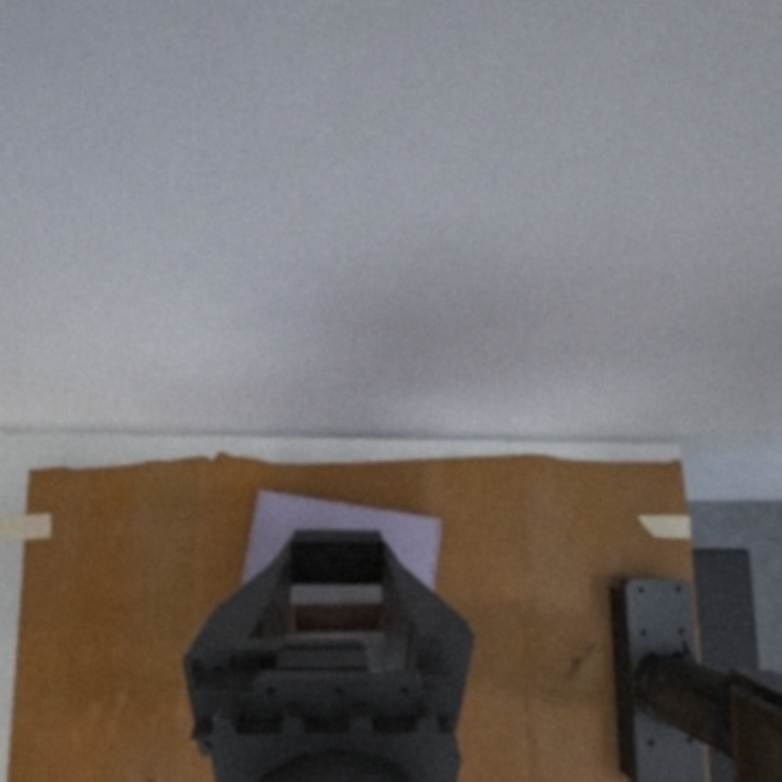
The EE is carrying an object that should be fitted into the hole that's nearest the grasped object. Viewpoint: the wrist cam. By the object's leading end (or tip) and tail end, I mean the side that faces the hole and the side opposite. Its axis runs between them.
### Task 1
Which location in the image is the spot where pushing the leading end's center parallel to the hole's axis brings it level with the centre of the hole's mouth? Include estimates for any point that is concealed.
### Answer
[336, 610]
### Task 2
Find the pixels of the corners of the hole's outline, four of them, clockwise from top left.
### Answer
[294, 605], [381, 604], [387, 629], [291, 631]
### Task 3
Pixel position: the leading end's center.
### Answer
[336, 577]
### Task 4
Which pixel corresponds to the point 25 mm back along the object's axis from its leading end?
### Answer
[337, 536]
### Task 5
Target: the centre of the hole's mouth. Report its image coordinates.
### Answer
[339, 616]
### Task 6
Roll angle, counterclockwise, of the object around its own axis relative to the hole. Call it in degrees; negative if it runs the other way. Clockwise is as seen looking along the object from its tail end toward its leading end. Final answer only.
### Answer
-1.9
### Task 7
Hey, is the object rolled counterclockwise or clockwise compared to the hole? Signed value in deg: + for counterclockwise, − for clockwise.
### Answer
-1.9
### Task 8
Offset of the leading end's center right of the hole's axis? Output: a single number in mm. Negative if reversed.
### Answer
-2
